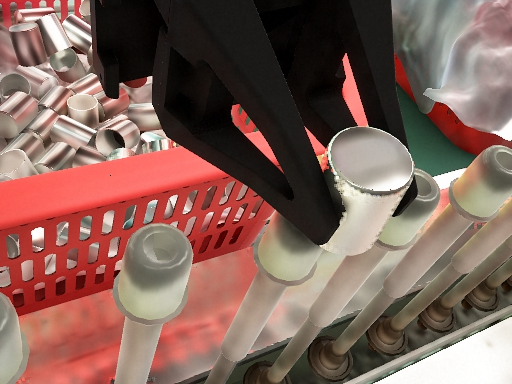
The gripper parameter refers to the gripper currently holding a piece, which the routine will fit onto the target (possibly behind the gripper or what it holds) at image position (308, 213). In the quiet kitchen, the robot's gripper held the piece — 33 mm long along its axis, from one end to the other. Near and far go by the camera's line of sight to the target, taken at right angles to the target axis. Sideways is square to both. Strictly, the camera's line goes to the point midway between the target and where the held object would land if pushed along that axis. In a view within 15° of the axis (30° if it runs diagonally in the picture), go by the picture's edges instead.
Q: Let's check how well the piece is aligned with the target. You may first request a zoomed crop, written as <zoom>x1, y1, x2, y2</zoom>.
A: <zoom>260, 130, 450, 320</zoom>
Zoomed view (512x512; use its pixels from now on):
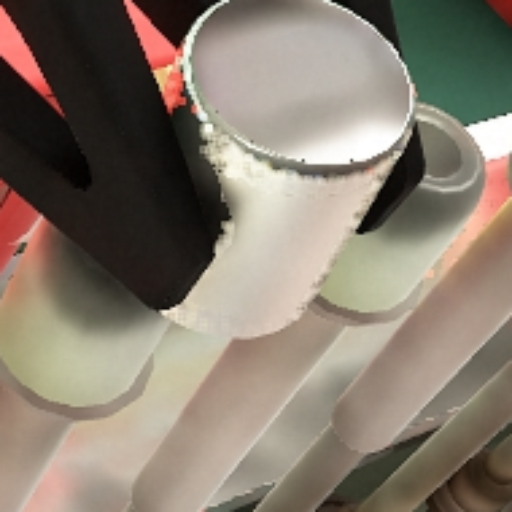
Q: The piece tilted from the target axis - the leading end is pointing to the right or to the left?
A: right
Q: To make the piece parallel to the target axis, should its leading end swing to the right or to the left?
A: left
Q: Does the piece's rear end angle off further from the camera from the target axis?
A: no
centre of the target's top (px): [130, 225]
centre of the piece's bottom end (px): [218, 246]
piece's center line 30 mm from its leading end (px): [295, 87]
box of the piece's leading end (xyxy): [114, 161, 321, 338]
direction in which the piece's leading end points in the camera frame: [-0.15, 0.60, 0.79]
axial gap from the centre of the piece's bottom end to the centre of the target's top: 4.0 mm
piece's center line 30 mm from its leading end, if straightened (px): [319, 80]
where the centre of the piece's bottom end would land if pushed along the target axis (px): [207, 265]
